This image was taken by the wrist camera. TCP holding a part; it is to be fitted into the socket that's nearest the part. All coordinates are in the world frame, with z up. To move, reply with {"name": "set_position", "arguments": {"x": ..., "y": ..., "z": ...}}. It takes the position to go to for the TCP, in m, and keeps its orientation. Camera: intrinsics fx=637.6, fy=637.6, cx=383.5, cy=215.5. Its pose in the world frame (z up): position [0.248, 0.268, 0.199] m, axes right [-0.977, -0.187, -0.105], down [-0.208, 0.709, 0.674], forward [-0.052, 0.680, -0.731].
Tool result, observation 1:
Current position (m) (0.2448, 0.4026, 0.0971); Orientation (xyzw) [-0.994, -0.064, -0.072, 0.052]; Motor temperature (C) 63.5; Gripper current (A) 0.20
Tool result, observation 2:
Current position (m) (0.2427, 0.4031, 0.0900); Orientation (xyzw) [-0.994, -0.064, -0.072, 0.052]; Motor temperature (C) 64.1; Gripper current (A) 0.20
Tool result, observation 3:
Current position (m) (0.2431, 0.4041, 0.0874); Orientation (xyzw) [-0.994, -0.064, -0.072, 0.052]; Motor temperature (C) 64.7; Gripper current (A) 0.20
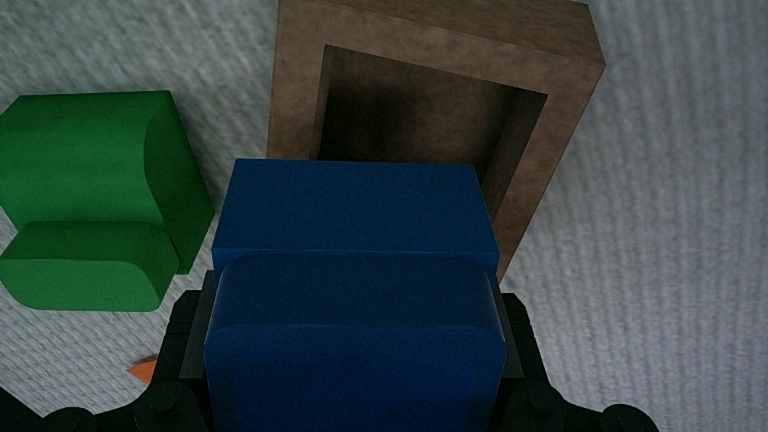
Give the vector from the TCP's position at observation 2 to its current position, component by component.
(0.0004, 0.0010, -0.0026)
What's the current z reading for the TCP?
0.0874
